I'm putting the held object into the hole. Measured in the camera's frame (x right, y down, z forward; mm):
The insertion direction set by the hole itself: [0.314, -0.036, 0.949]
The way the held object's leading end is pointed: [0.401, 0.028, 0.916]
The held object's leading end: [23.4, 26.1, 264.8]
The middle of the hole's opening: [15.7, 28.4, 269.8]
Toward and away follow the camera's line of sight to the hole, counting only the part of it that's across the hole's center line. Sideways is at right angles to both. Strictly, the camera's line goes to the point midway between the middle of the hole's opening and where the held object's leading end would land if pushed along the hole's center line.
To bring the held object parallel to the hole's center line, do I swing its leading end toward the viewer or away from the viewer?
Away

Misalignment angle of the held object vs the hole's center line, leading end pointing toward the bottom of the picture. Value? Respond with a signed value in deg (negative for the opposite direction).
6

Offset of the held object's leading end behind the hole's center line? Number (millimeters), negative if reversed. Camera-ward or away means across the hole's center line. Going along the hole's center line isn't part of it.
-8.9
